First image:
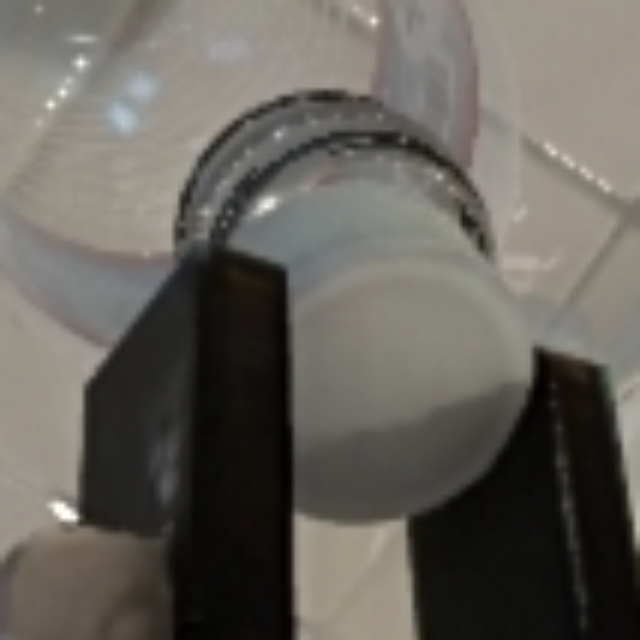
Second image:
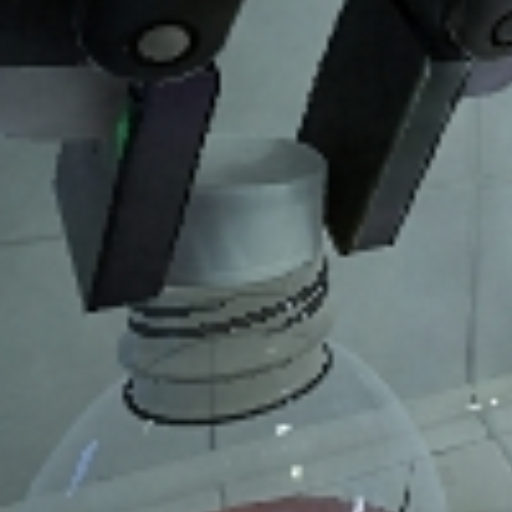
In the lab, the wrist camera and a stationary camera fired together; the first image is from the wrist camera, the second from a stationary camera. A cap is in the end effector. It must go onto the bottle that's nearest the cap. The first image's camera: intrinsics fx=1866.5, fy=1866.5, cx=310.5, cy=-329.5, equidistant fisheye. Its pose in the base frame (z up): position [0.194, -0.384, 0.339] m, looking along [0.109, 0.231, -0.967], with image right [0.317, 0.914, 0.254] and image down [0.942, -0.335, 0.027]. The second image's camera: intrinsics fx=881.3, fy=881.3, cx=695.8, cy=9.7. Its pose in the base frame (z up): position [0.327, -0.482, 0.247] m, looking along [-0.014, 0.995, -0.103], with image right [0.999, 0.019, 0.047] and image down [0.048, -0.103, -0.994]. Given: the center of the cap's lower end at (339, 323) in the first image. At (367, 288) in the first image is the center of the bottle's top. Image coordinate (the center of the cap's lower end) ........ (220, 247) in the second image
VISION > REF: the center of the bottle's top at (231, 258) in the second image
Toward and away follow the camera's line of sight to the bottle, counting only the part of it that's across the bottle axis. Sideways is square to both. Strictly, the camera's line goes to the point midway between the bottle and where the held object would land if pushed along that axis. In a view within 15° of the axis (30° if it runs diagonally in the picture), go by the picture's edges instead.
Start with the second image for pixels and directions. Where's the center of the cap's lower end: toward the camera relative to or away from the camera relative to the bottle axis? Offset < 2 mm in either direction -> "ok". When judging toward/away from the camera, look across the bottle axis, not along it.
Toward
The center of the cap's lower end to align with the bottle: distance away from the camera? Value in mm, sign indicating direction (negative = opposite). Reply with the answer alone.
3.5
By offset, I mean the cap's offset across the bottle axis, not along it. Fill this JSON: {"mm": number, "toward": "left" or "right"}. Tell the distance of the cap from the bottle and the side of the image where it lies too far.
{"mm": 1.3, "toward": "left"}
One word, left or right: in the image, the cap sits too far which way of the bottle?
left
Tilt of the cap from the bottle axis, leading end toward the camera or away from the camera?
Away
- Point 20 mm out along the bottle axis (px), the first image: (443, 377)
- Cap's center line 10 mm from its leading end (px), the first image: (375, 377)
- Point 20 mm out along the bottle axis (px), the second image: (230, 120)
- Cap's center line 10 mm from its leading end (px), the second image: (225, 177)
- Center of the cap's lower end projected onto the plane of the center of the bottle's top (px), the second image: (220, 268)
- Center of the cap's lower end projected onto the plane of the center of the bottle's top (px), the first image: (329, 311)
